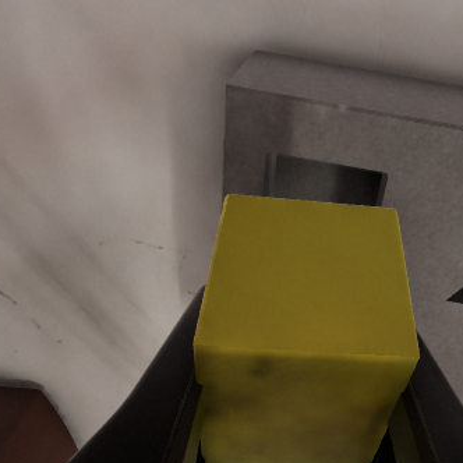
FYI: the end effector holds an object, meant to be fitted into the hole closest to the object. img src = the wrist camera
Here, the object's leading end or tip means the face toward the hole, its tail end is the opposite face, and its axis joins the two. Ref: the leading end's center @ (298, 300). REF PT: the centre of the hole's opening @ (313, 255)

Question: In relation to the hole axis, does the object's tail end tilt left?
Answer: No

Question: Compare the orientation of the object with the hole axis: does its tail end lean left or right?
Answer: Right

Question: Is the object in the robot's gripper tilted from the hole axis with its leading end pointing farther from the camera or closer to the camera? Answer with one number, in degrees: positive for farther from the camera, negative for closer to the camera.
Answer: -9

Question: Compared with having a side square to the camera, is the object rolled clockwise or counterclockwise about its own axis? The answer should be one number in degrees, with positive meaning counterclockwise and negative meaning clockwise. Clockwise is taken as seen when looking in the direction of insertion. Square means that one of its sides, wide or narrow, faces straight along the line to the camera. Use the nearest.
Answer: -4

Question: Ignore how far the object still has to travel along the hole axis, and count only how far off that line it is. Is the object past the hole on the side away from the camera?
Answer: No

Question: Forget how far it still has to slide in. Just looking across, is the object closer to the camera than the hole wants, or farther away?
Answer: closer

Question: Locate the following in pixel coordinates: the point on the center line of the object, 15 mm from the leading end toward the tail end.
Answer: (295, 367)

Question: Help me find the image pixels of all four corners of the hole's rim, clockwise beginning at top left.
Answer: (266, 151), (389, 173), (350, 339), (251, 321)

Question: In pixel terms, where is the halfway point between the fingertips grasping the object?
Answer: (298, 314)

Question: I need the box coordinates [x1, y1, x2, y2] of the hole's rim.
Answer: [251, 151, 389, 339]

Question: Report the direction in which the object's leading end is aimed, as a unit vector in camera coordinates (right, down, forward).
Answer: [-0.02, -0.65, 0.76]

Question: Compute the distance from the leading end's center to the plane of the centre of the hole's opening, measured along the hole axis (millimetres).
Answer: 31.4

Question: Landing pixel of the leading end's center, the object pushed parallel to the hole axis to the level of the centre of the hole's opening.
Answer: (317, 216)

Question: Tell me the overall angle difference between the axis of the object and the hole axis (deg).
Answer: 13
